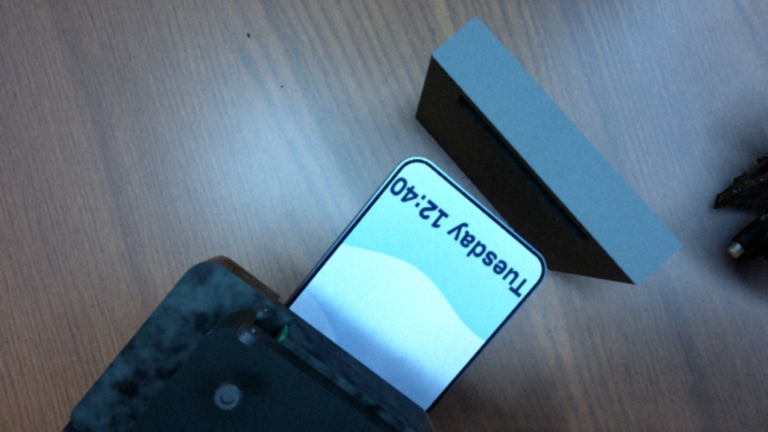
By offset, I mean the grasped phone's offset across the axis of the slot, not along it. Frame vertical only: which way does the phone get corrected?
Toward the top

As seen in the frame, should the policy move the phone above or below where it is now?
Above

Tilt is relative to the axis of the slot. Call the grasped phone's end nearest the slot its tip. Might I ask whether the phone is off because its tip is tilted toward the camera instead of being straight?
Yes

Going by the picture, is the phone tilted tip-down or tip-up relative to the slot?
tip-up

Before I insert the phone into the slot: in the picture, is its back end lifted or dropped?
Dropped
